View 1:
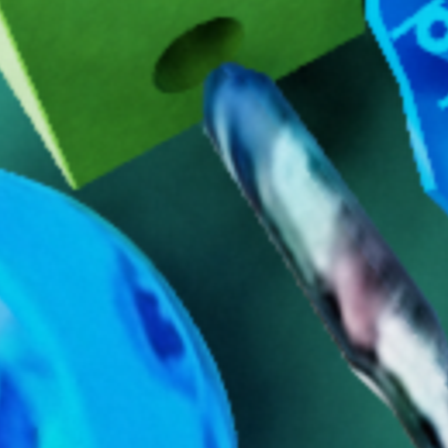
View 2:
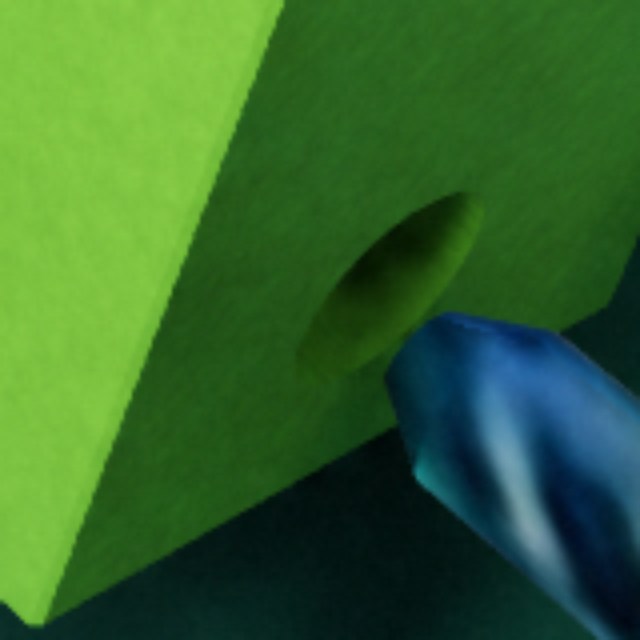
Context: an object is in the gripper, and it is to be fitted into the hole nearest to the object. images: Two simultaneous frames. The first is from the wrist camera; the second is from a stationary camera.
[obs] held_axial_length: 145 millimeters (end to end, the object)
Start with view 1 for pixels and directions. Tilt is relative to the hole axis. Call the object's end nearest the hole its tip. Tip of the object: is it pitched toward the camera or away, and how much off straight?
Away, 6°

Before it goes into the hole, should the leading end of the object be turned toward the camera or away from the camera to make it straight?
toward

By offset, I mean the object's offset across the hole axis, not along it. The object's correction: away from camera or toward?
Toward the camera.

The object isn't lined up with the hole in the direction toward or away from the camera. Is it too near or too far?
Too far

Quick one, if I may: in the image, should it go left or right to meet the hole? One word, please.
left

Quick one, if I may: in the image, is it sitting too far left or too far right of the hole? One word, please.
right
